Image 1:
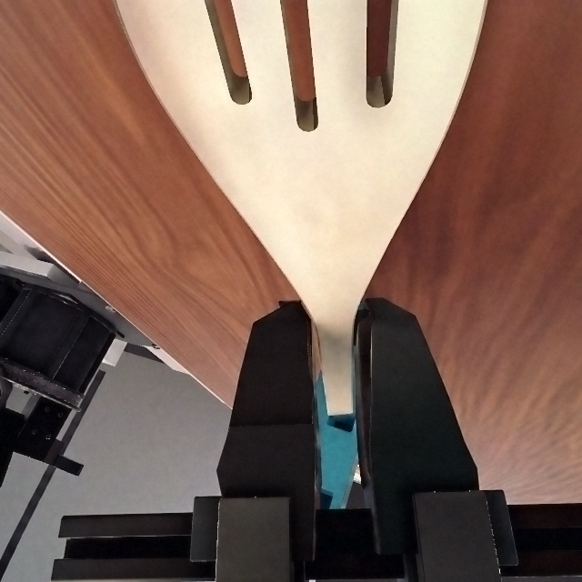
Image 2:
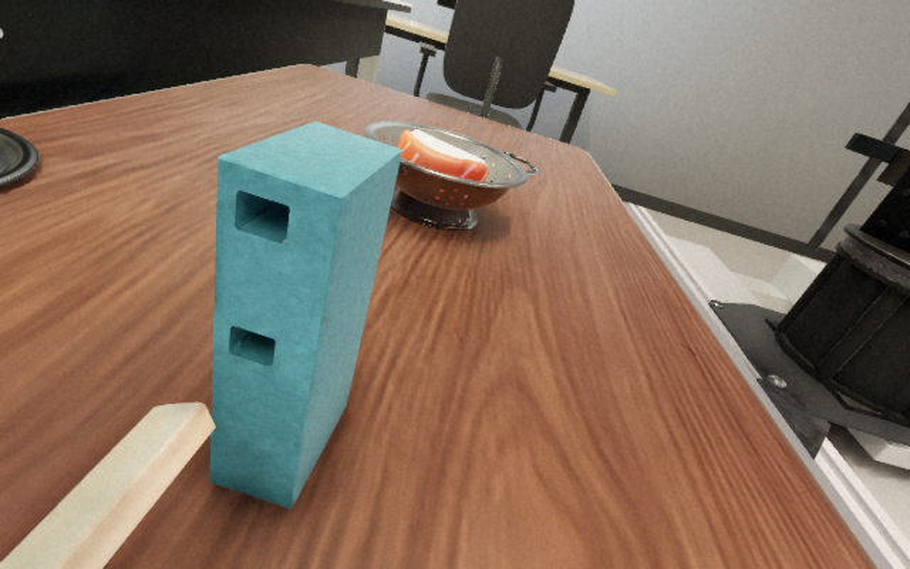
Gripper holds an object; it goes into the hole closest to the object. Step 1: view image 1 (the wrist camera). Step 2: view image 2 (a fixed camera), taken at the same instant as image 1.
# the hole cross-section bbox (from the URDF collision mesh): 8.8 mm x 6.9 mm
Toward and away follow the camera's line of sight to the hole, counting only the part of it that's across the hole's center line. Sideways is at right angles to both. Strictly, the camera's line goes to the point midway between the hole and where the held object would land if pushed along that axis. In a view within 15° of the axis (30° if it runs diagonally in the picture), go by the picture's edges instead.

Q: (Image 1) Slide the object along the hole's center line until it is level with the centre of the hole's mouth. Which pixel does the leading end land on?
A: (341, 418)

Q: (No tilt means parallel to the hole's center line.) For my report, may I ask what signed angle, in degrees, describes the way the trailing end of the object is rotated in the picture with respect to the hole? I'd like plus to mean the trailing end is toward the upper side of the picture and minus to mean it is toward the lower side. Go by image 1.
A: +2°

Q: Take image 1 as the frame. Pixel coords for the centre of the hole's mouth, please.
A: (341, 418)

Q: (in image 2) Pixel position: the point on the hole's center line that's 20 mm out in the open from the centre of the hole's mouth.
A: (179, 423)

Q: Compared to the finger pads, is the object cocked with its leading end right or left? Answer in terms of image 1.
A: Right

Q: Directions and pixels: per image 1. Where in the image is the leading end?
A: (339, 406)

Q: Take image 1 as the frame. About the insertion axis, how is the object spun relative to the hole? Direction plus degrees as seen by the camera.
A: CCW 21°

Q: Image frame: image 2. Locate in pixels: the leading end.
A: (189, 413)

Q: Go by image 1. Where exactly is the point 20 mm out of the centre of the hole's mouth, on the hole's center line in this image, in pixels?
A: (339, 404)

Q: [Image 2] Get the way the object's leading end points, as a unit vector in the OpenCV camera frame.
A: [0.16, -0.49, 0.86]

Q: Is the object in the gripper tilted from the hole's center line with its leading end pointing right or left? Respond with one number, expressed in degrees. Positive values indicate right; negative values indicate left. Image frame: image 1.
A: 0

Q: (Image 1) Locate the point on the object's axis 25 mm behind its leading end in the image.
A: (336, 379)

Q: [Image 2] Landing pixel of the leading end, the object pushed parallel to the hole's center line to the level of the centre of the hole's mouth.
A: (252, 346)

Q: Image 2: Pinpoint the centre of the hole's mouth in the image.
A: (251, 346)

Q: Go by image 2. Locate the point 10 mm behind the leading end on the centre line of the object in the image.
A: (141, 467)

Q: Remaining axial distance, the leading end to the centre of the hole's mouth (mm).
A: 18 mm

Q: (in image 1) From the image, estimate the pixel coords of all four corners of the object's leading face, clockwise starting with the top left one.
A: (327, 398), (350, 396), (352, 414), (327, 415)
